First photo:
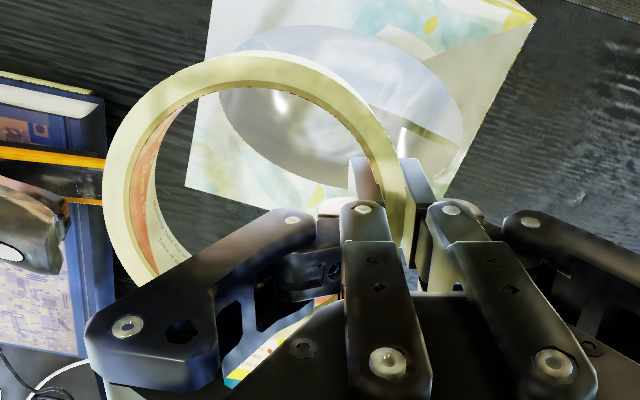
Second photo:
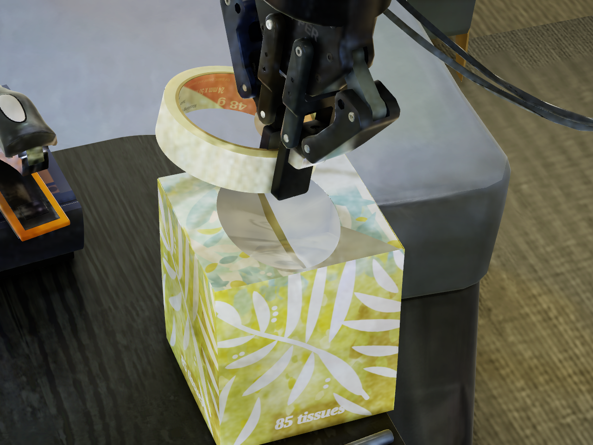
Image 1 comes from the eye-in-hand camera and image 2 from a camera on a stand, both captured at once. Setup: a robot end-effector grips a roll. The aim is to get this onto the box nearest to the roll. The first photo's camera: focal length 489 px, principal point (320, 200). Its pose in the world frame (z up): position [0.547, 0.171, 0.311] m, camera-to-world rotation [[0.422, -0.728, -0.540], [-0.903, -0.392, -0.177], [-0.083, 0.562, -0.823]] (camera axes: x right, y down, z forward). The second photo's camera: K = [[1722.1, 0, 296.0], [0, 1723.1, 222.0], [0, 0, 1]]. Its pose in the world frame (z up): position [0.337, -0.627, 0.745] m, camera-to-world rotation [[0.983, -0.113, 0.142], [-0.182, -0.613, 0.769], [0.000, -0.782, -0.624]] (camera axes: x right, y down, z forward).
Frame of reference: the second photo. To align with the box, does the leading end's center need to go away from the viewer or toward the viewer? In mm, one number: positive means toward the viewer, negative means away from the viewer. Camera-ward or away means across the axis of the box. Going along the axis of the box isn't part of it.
13.2
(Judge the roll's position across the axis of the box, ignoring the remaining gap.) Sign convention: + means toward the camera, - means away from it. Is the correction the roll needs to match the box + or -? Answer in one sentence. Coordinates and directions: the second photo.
The correction is +.
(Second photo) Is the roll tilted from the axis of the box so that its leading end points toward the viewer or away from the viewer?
toward
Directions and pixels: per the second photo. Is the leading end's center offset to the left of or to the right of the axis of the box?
left
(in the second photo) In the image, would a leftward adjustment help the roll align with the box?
No
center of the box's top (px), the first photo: (336, 114)
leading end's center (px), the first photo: (262, 187)
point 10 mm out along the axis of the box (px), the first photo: (335, 125)
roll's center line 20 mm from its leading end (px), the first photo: (256, 208)
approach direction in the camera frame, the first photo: [0.08, -0.56, 0.82]
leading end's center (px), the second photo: (236, 146)
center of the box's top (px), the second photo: (278, 212)
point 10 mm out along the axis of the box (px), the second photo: (278, 198)
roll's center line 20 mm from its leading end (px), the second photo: (244, 116)
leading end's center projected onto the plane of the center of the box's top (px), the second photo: (237, 198)
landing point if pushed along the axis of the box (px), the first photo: (279, 138)
